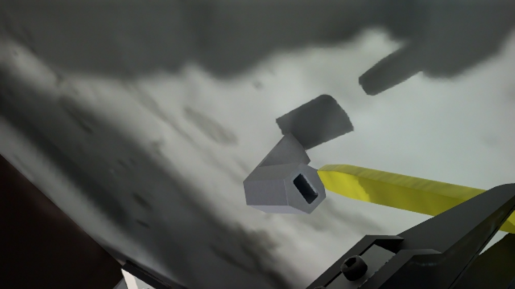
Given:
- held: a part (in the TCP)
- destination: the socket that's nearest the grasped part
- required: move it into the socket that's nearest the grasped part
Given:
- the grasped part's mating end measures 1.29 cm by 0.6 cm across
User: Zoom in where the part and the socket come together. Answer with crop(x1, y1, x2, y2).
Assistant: crop(220, 70, 410, 260)
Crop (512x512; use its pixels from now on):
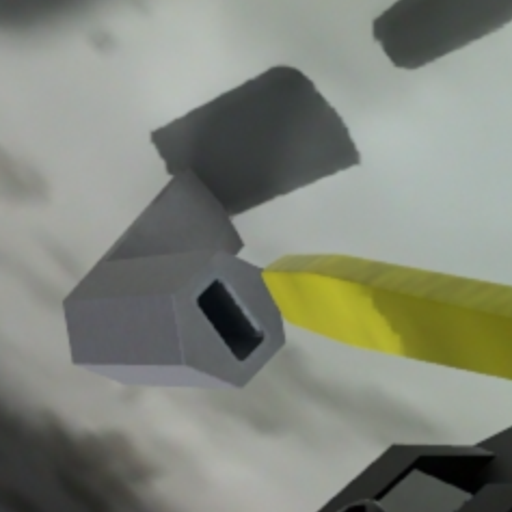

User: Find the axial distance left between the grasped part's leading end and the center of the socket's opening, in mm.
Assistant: 21.0 mm

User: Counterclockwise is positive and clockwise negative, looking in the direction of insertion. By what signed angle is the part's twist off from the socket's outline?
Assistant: -7°

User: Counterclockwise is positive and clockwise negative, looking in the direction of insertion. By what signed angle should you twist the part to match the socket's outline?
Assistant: +7°

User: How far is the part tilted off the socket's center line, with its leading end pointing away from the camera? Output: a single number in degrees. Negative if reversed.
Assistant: 10

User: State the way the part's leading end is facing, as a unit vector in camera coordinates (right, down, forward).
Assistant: [-0.30, -0.03, 0.95]

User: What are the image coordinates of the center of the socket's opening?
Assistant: [231, 318]

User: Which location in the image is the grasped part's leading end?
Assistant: [285, 287]

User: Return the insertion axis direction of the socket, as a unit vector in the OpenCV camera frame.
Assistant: [-0.47, 0.09, 0.88]

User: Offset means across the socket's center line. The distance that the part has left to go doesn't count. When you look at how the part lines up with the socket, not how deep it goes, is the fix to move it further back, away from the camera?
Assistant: Yes

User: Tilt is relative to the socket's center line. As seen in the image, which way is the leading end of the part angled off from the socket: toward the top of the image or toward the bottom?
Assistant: top

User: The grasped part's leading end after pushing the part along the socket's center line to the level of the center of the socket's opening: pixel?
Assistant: [214, 292]

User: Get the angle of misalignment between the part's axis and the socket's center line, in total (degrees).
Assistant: 12 degrees
